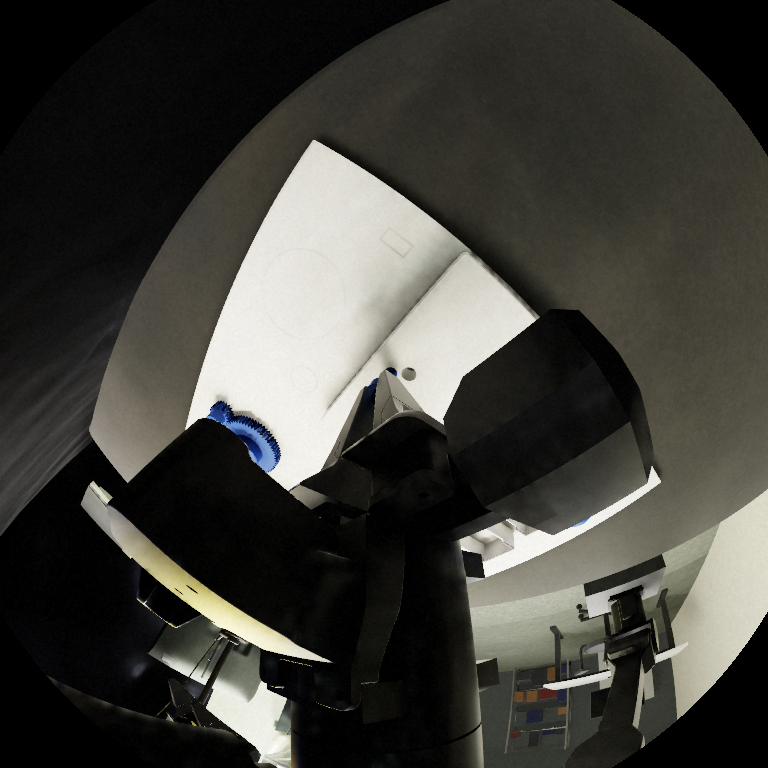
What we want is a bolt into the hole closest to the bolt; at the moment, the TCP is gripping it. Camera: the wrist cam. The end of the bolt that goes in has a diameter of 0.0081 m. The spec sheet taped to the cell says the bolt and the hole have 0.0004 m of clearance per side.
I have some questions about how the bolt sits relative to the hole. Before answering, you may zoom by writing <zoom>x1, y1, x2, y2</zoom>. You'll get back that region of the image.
<zoom>330, 310, 430, 410</zoom>
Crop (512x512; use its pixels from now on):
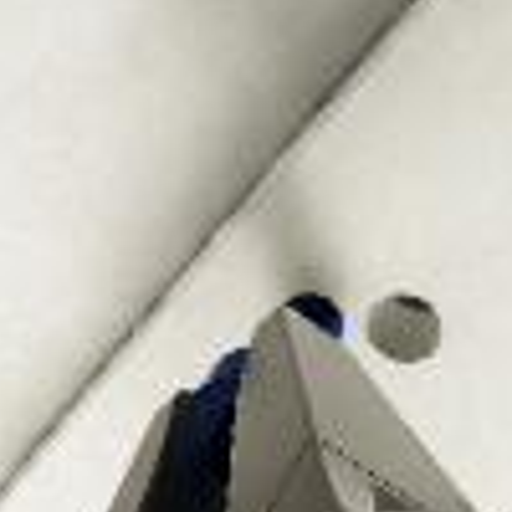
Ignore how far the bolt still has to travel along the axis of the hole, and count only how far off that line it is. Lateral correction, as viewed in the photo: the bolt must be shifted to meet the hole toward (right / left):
Right
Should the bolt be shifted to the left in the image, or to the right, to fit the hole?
It should be shifted to the right.
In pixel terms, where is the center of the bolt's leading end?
x=312, y=323
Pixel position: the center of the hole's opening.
x=403, y=328
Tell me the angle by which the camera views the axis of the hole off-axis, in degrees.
28°
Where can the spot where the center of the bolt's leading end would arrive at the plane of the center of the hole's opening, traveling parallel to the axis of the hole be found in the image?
x=315, y=315
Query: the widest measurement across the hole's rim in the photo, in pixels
77 px
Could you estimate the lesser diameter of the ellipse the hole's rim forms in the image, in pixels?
67 px
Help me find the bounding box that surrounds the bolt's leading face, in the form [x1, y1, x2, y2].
[278, 290, 345, 354]
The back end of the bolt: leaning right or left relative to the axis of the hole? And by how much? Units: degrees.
Hard to tell from this view: somewhere between 34° left and 3° right. A closer look or another angle would help.
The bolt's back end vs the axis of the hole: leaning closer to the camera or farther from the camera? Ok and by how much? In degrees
Unclear from this view: probably between 19° closer and 17° farther. A closer look or another angle would help.
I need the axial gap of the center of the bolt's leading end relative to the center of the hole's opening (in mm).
2.0 mm
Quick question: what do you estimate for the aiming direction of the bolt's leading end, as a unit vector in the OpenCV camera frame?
[0.27, -0.42, 0.87]
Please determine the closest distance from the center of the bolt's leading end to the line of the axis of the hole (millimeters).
10.6 mm
